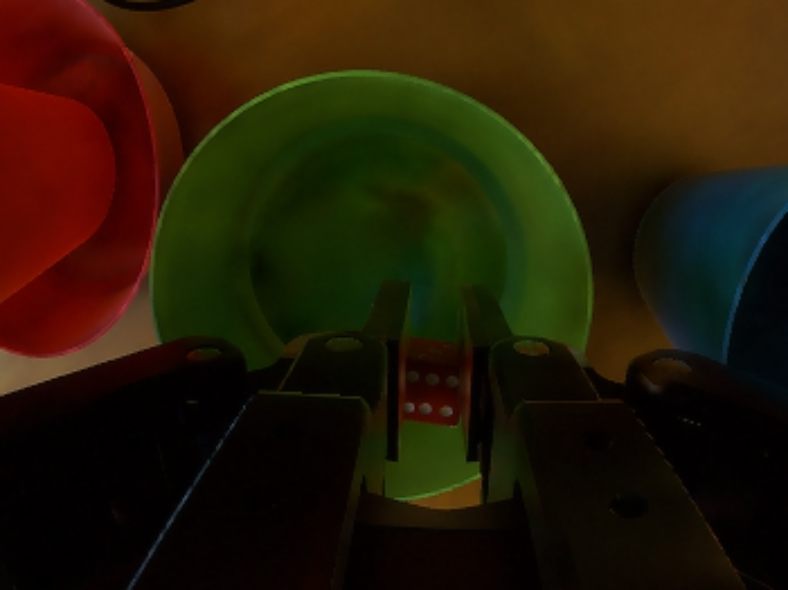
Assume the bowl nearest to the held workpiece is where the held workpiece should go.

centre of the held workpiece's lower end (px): (428, 366)
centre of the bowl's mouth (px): (358, 313)
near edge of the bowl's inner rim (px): (406, 79)
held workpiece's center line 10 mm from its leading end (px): (427, 386)
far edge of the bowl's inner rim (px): (326, 493)
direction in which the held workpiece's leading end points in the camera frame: [0.04, -0.25, 0.97]
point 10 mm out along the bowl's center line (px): (353, 326)
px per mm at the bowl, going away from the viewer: 3.7
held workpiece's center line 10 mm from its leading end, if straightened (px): (428, 386)
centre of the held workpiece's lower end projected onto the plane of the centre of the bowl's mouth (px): (429, 343)
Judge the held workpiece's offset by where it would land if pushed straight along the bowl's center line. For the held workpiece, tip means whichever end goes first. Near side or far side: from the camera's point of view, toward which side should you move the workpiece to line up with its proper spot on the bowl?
Near side
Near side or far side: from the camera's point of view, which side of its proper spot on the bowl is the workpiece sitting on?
Far side
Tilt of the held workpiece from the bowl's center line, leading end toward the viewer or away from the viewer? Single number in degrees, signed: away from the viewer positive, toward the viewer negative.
0.0
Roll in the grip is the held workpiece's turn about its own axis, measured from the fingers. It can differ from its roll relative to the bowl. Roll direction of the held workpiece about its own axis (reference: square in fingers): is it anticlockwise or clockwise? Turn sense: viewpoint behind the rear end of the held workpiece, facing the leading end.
clockwise
